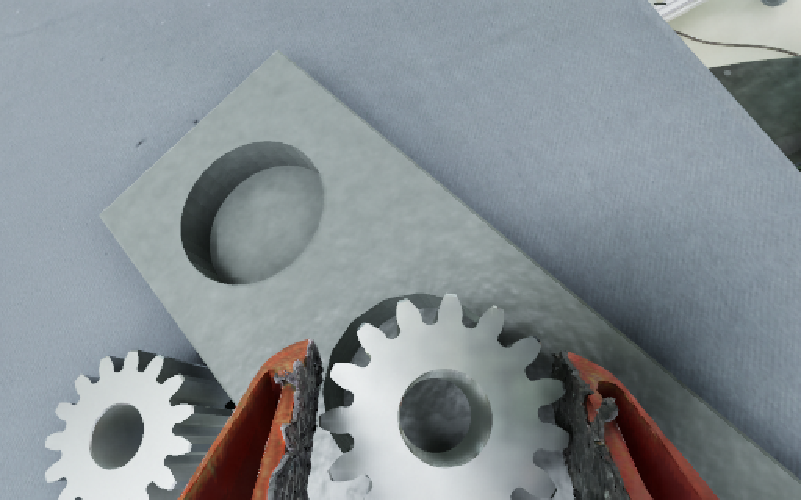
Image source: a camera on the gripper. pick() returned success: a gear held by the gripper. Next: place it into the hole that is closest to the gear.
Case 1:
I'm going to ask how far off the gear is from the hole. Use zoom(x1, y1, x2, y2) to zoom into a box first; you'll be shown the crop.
zoom(310, 50, 760, 500)
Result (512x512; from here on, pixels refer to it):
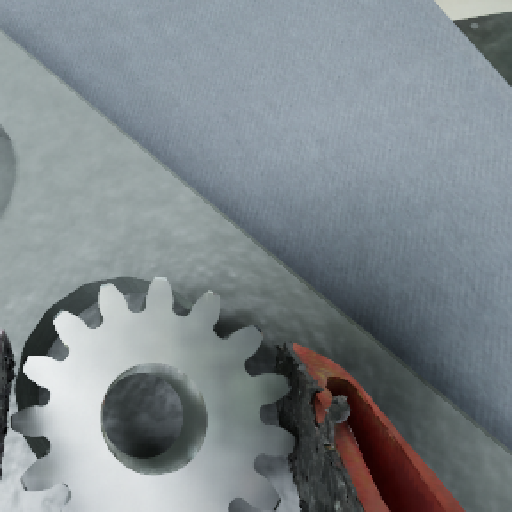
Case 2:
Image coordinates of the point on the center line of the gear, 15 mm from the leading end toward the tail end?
[148, 416]
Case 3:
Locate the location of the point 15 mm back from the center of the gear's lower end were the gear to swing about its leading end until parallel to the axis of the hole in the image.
[126, 409]
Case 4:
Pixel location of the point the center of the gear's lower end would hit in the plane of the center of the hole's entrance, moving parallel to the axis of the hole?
[148, 416]
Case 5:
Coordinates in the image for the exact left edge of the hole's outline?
[14, 386]
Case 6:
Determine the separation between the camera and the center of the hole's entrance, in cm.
12.7 cm
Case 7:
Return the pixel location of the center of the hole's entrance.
[118, 383]
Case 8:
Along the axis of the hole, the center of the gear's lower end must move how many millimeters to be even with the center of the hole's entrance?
Unclear from nearly end-on: about 0 to 14 mm. A look from the side would help.
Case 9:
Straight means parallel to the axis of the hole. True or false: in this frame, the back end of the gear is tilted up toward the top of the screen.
False
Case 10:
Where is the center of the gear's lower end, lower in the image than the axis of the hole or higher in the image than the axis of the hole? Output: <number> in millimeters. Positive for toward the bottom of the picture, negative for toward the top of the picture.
7
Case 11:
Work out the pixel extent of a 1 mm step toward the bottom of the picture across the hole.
5.0
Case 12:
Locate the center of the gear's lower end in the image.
[142, 414]
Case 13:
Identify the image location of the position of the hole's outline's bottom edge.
[119, 504]
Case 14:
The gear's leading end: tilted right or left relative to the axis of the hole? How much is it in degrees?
14° left
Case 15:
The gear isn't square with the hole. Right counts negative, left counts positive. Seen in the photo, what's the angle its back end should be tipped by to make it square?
14°
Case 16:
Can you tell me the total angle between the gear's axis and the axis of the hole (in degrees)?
15
